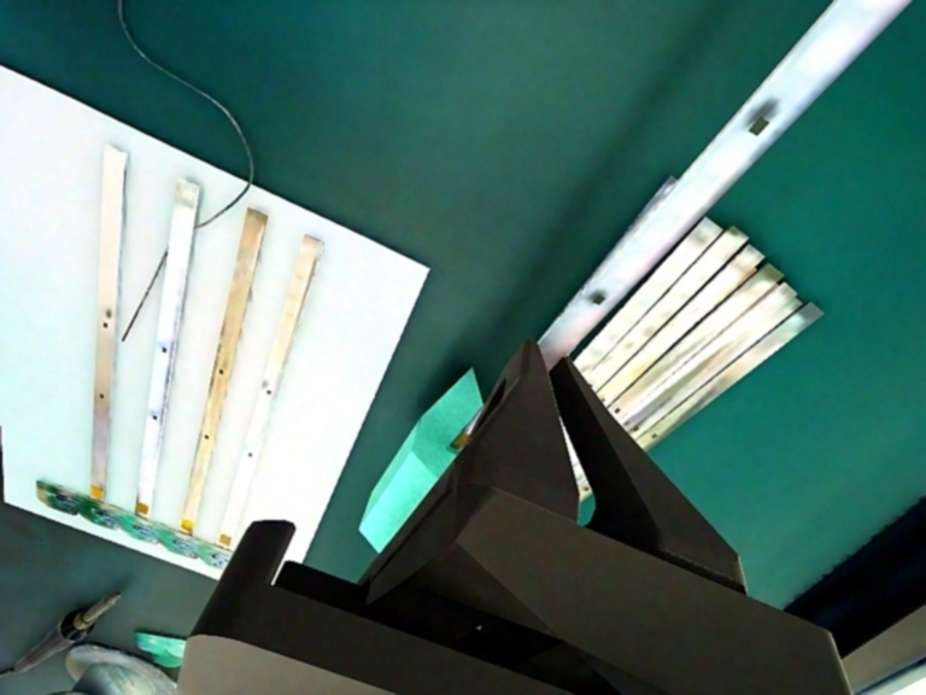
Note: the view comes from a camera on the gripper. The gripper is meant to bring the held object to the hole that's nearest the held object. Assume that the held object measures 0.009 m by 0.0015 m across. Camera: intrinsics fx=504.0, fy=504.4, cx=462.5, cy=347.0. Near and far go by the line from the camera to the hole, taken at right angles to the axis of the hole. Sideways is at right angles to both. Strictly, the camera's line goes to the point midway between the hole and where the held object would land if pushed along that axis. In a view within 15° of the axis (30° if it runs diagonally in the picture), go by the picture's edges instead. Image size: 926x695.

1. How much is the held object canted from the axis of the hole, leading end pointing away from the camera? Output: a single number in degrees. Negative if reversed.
18

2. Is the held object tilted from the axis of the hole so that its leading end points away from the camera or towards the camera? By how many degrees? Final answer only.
18 deg away

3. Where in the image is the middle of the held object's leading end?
(460, 449)

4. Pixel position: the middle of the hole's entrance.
(457, 453)

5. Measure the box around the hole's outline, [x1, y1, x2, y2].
[445, 445, 468, 461]

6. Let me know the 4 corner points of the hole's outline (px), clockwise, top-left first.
(446, 445), (468, 456), (468, 461), (445, 449)

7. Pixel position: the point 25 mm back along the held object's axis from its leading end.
(487, 419)

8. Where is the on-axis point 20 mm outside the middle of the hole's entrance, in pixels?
(482, 419)

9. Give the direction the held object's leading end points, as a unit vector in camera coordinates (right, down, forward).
[-0.39, 0.56, 0.73]

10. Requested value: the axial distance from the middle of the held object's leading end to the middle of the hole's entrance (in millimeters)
2

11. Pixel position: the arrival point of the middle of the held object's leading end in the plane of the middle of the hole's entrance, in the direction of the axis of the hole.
(457, 452)

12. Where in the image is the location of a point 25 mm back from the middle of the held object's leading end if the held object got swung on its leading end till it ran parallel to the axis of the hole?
(492, 405)
